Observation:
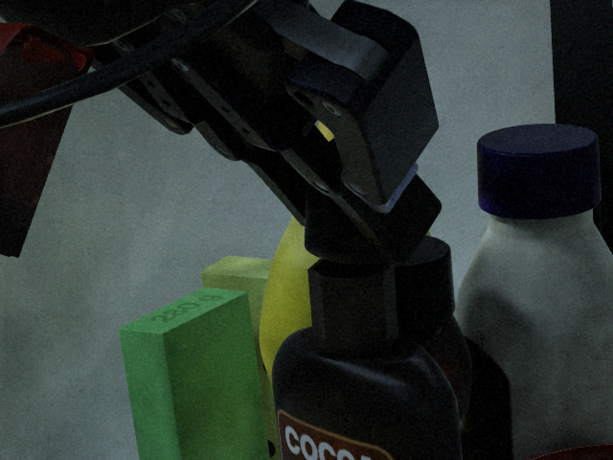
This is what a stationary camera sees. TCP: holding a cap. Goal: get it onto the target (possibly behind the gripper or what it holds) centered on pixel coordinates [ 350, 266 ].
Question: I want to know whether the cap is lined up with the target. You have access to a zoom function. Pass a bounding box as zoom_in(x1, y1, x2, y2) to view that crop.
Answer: zoom_in(270, 150, 440, 320)
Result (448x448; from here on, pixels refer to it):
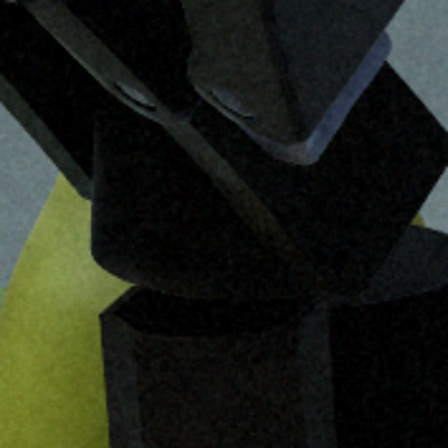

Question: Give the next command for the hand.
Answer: Swing the cap's rear end 6° to the left, pivoting on its leading end. Move the cap 2 mm to the left and 3 mm further from the camera. Then push it straight on.
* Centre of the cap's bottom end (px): (227, 255)
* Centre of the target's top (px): (213, 305)
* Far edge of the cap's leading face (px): (224, 210)
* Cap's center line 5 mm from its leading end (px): (229, 213)
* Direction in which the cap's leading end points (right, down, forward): [-0.04, 0.94, 0.33]
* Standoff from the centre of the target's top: 7 mm
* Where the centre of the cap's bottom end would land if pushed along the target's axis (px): (231, 313)
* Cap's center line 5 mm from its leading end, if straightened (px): (224, 212)
